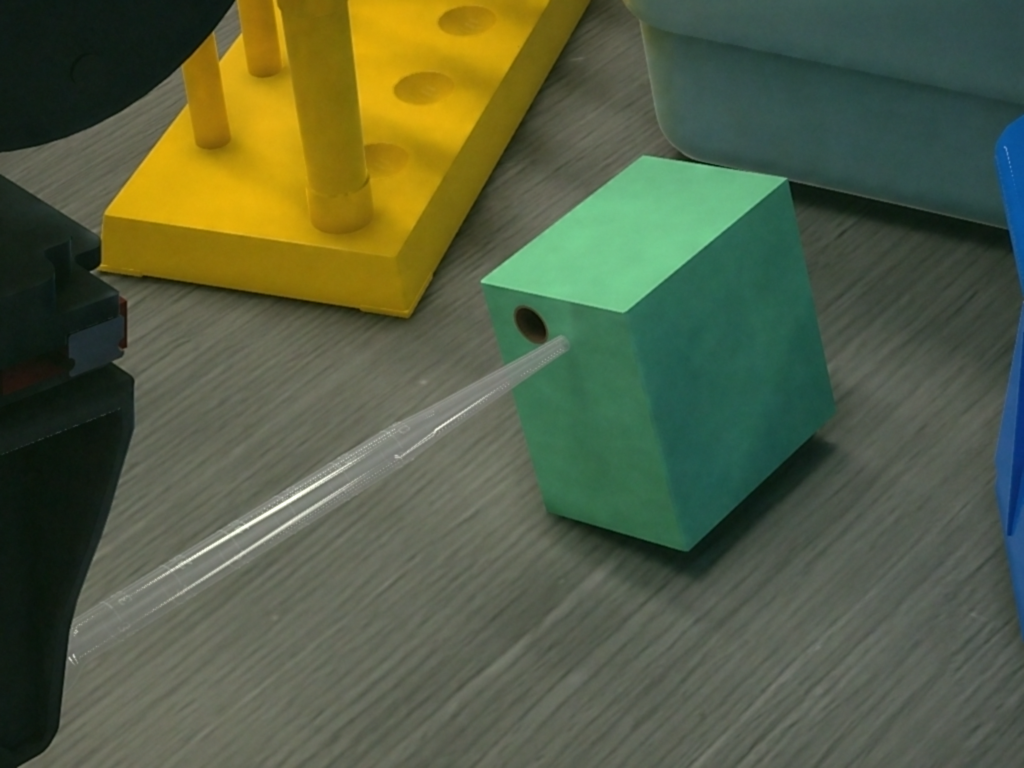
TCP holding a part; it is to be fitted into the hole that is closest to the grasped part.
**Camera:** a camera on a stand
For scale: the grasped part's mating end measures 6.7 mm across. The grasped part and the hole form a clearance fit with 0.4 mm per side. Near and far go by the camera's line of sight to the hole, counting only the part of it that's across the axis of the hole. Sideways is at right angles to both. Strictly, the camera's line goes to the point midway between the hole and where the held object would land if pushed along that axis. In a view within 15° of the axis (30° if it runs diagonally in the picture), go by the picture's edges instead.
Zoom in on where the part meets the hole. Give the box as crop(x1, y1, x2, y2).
crop(450, 200, 660, 410)
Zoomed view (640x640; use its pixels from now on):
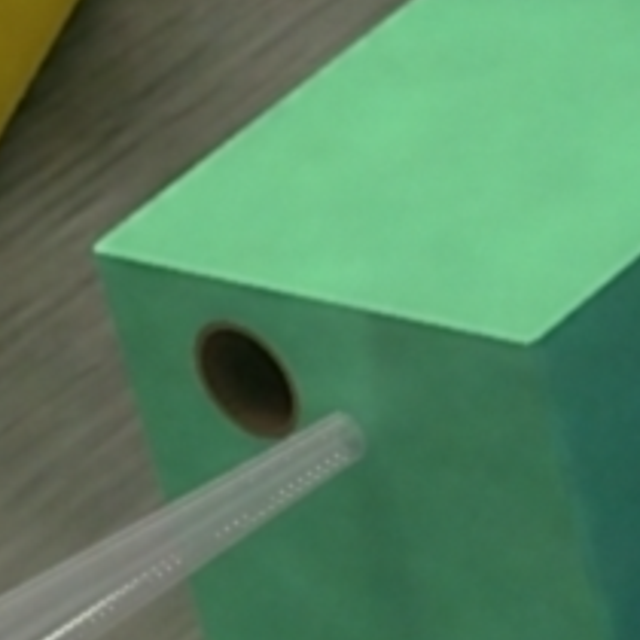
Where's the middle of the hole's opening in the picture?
(246, 380)
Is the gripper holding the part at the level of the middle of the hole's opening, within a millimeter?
Yes
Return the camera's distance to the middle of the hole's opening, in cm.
46.6 cm
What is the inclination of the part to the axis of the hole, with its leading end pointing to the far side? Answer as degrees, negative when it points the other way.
-1.4
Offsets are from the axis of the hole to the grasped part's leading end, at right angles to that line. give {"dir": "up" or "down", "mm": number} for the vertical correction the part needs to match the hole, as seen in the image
{"dir": "up", "mm": 6.6}
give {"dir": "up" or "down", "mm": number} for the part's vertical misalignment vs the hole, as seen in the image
{"dir": "down", "mm": 6.6}
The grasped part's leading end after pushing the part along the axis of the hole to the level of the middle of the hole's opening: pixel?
(356, 427)
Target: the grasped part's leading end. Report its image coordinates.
(347, 434)
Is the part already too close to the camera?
Yes
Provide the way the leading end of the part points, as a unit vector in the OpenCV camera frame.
[0.71, -0.44, 0.54]
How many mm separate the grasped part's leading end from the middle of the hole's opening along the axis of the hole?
0.9 mm
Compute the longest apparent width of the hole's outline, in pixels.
119 px
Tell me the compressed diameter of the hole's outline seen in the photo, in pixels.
70 px
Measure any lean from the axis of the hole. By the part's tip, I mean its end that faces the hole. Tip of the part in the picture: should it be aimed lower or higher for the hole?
higher
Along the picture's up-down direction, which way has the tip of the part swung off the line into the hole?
Downward
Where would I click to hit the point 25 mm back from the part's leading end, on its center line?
(54, 615)
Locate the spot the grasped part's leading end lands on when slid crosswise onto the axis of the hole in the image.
(237, 387)
